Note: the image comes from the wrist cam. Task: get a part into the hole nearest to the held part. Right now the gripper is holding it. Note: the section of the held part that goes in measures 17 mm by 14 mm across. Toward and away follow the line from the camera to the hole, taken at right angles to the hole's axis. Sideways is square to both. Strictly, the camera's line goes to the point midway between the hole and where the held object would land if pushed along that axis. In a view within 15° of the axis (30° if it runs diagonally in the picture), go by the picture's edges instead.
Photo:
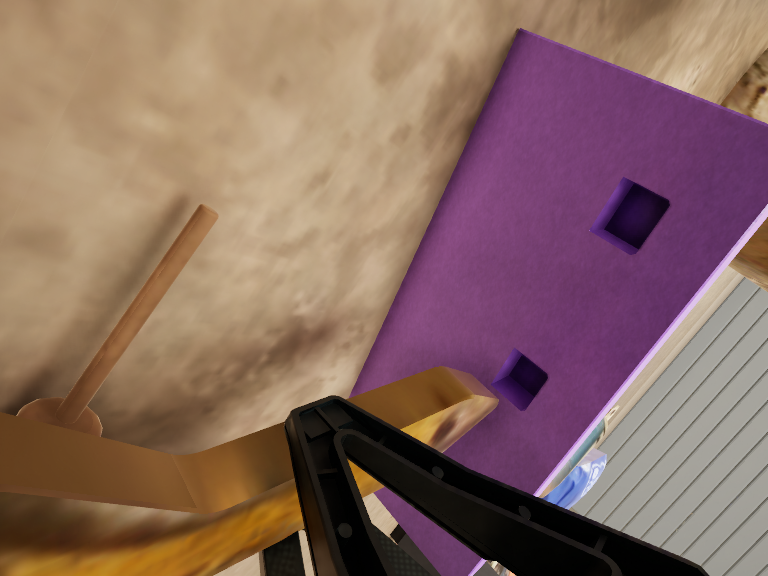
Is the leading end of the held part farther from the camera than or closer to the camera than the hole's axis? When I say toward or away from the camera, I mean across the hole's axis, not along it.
Farther
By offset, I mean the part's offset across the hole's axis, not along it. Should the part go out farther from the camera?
No
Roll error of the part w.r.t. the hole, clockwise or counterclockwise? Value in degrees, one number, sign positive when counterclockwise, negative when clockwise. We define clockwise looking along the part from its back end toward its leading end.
1
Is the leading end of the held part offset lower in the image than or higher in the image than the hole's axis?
Higher
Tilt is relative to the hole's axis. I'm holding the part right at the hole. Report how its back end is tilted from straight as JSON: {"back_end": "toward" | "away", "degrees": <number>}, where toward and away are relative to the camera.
{"back_end": "away", "degrees": 5}
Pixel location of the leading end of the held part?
(485, 389)
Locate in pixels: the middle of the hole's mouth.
(518, 380)
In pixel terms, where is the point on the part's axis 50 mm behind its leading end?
(380, 438)
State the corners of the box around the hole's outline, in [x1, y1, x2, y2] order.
[490, 347, 549, 413]
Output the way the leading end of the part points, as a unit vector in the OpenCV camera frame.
[0.73, -0.13, 0.67]
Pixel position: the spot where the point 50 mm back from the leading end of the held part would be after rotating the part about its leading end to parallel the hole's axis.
(391, 438)
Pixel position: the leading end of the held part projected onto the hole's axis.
(500, 390)
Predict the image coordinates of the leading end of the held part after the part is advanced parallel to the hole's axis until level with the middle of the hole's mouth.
(503, 380)
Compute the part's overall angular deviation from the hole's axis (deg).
5 degrees
